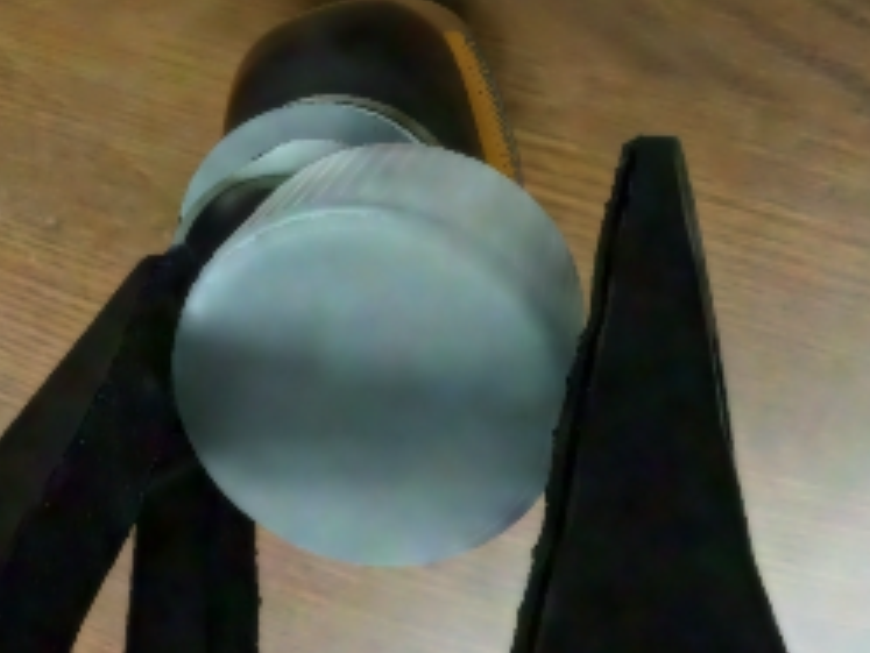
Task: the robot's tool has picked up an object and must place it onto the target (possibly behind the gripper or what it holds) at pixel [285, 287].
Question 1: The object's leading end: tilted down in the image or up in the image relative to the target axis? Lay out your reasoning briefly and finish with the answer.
Leading end at x=404, y=316
10 mm back along its center line: x=380, y=366
If it were straight, that would be at x=388, y=352
The difference has a component of 14.9 px down in the image
At about 12.58 px/mm, that's 14.9 / 12.58 = 1.2 mm
Its tail end leans asin(1.2 / 10) = 7° that way, so its leading end points up in the image
So: Up
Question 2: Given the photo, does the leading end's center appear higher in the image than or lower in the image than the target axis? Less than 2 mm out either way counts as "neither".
neither
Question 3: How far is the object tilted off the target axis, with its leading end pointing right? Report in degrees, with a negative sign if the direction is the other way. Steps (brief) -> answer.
Leading end at x=404, y=316
10 mm back along its center line: x=380, y=366
If it were straight, that would be at x=388, y=352
The difference has a component of 7.7 px left
At about 13.23 px/mm, that's 7.7 / 13.23 = 0.6 mm
Its tail end leans asin(0.6 / 10) = 3° that way, so its leading end points right
So: 3
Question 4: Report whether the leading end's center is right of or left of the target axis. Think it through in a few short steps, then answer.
Leading end at x=404, y=316, target at x=285, y=287
Gap along the axis ≈ 4.3 mm
Pushed straight on, it lands at x=411, y=302
Its miss has a component of 126.2 px right
Scale that way ≈ 11.29 px/mm
Offset = 126.2 / 11.29 = 11.2 mm
So: Right
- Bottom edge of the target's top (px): x=286, y=405
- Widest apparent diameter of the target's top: 250 px
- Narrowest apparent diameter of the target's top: 232 px
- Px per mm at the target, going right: 11.1
